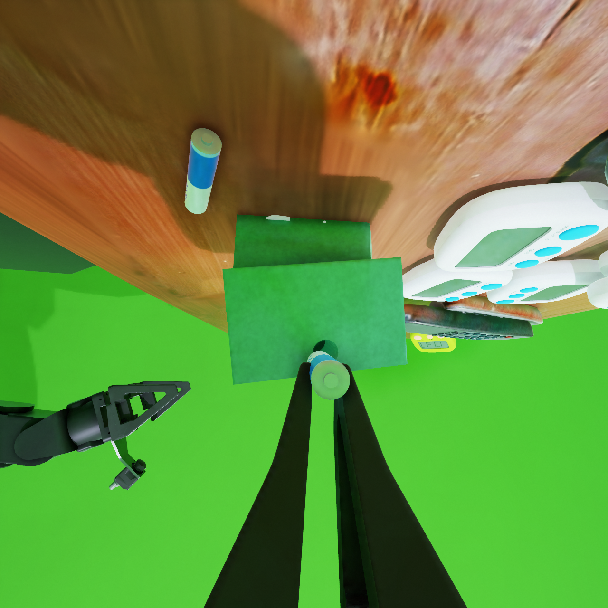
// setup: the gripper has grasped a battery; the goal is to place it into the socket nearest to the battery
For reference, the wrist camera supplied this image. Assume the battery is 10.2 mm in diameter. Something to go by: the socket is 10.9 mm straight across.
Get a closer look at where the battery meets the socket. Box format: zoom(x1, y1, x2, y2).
zoom(270, 320, 370, 420)
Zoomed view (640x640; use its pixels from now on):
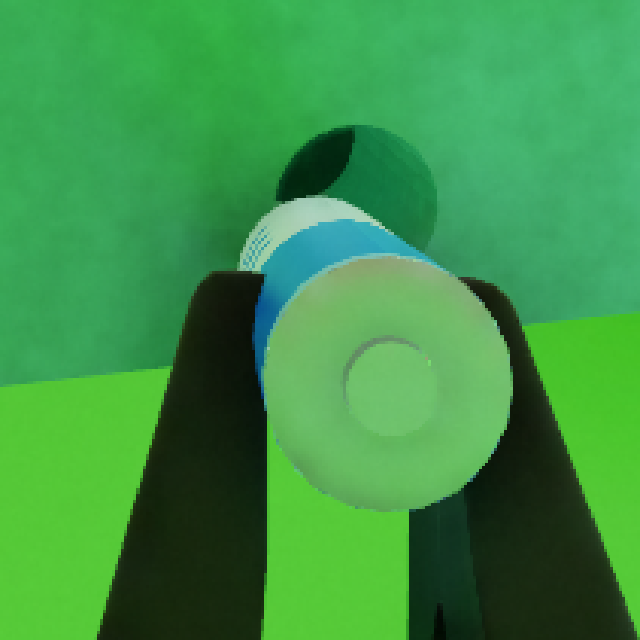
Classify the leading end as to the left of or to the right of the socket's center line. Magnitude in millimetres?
3.0 mm left
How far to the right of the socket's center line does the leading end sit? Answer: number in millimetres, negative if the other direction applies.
-3.0
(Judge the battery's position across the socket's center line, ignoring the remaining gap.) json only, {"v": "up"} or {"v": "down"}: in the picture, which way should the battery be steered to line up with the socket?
{"v": "up"}
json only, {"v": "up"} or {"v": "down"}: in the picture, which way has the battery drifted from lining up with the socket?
{"v": "down"}
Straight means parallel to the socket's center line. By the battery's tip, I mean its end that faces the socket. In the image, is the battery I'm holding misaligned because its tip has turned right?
Yes
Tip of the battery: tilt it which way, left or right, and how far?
7° to the left
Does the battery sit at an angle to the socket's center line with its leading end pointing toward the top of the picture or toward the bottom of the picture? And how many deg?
9 degrees down
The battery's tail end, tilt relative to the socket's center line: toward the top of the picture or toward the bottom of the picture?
Up
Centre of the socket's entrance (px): [356, 207]
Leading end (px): [316, 276]
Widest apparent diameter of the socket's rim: 168 px
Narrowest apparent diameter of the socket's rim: 161 px
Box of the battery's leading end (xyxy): [237, 196, 395, 357]
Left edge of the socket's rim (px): [274, 210]
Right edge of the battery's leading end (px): [395, 274]
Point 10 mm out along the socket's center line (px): [390, 243]
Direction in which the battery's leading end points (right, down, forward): [-0.01, 0.10, 0.99]
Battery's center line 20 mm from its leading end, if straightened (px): [383, 369]
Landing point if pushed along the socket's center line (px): [311, 269]
